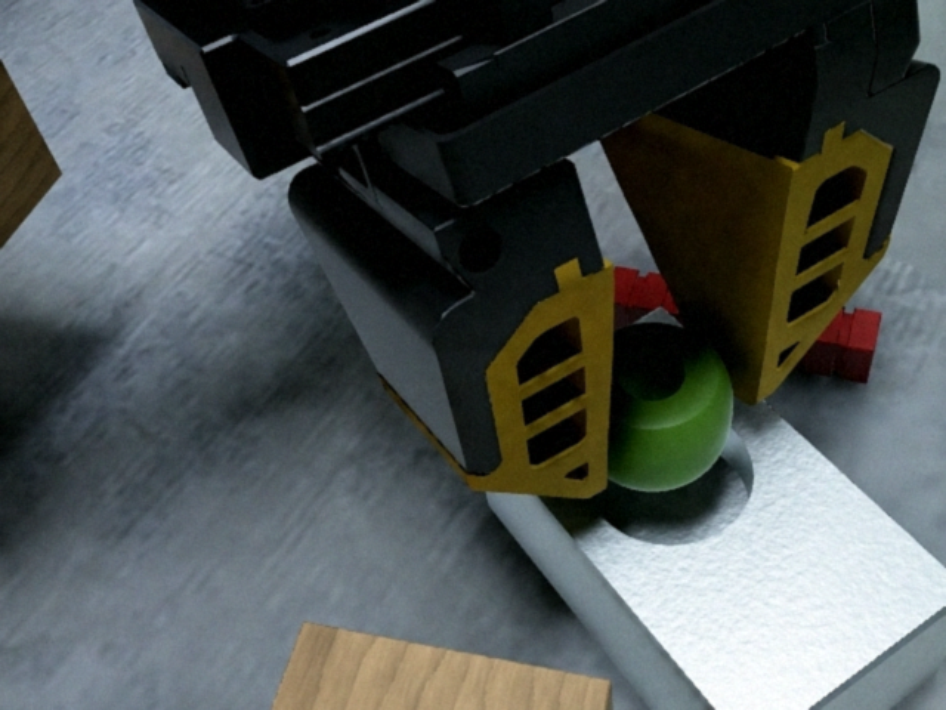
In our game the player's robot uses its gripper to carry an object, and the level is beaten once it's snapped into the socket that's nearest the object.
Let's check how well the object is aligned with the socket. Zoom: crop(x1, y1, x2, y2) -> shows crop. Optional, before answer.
crop(480, 240, 850, 610)
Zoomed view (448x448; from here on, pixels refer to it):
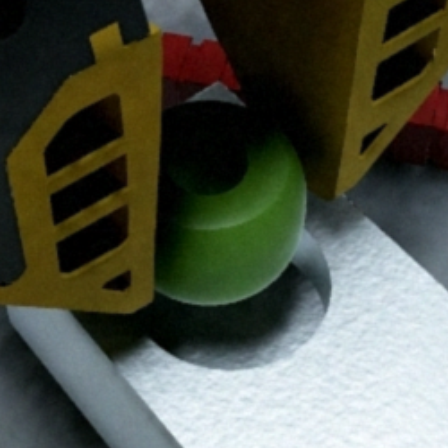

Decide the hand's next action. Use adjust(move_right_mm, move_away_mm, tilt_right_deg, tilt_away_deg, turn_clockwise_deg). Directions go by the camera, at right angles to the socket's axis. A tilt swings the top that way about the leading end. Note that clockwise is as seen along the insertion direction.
adjust(3.1, -4.4, 0, 1, 0)

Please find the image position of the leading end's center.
(206, 239)

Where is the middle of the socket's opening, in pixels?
(226, 280)

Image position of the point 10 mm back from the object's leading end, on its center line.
(207, 201)

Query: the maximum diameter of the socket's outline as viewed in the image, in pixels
206

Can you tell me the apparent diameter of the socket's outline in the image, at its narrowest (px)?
170

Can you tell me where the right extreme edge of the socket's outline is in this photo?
(331, 282)

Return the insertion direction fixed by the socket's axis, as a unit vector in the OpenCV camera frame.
[0.13, 0.63, 0.77]

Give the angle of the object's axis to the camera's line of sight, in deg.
34

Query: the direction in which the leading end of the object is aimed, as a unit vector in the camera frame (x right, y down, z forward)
[0.12, 0.61, 0.78]

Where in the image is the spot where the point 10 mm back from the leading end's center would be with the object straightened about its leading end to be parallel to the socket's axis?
(206, 200)

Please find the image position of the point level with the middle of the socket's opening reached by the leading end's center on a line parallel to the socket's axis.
(207, 256)

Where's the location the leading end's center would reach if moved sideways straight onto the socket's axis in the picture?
(227, 263)
